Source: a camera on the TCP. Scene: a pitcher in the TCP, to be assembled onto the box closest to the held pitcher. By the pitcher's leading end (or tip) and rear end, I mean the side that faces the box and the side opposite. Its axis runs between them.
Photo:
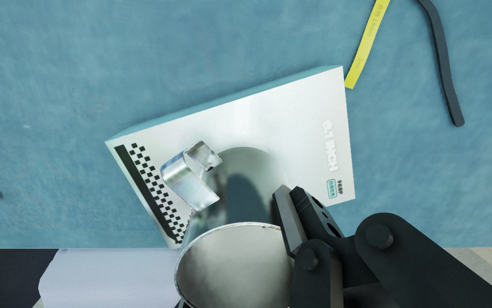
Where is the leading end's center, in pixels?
(242, 186)

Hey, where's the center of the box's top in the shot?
(242, 173)

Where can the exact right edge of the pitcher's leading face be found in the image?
(285, 182)

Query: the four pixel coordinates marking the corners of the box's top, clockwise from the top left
(102, 141), (343, 64), (356, 199), (170, 250)

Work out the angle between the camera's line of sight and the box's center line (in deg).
28

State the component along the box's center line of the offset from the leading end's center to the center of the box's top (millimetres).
9.9

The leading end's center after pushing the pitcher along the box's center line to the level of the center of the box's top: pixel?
(242, 180)

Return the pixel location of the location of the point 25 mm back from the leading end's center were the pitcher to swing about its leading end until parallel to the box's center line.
(244, 205)

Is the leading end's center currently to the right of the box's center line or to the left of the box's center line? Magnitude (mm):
0.7 mm left

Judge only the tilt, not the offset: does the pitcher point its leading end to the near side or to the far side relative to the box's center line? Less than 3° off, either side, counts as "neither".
neither

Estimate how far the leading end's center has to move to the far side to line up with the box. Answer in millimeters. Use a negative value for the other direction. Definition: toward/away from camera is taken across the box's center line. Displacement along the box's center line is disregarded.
-6.8

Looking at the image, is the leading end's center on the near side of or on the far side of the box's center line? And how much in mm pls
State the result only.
6.8 mm to the far side

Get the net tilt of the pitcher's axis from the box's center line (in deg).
1
